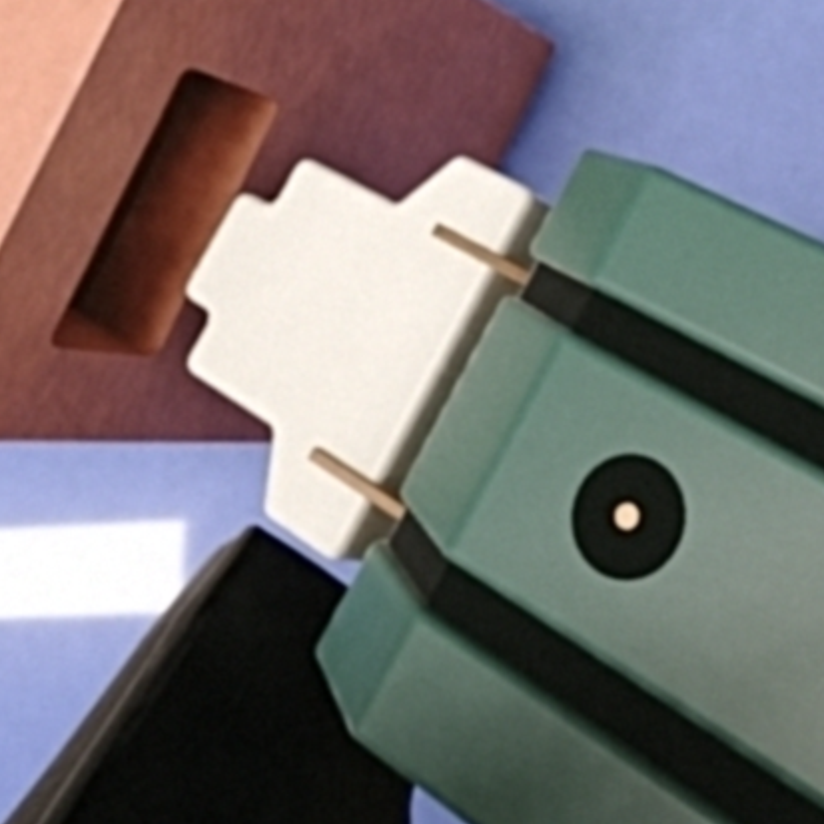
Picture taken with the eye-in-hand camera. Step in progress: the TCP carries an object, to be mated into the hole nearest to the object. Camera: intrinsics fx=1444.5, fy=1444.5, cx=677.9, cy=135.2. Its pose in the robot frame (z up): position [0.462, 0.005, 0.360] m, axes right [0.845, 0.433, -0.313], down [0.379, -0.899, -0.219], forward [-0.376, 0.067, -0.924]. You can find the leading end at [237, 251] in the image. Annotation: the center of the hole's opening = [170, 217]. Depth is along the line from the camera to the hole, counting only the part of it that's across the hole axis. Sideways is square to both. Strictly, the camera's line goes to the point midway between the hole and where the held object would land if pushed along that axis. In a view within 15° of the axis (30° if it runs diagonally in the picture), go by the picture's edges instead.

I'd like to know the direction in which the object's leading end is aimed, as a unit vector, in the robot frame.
[-1.00, 0.00, -0.08]
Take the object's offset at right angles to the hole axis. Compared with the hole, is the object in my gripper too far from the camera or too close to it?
It's too far from the camera.
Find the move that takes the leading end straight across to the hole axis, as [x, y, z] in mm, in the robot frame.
[0.0, 0.1, 2.5]
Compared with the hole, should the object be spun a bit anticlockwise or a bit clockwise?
anticlockwise
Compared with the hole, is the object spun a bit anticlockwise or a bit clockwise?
clockwise
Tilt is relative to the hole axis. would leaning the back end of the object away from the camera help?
yes
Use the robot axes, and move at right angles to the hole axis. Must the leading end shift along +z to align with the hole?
Yes
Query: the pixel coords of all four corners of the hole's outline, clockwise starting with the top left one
[185, 64], [280, 102], [156, 357], [46, 346]
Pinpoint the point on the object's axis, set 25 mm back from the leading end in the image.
[450, 377]
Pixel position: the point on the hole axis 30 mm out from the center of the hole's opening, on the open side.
[438, 368]
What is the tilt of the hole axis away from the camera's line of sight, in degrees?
52
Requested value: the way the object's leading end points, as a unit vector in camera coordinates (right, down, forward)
[-0.82, -0.36, 0.45]
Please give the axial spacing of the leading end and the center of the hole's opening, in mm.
6.1
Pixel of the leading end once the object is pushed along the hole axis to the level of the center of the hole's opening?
[187, 223]
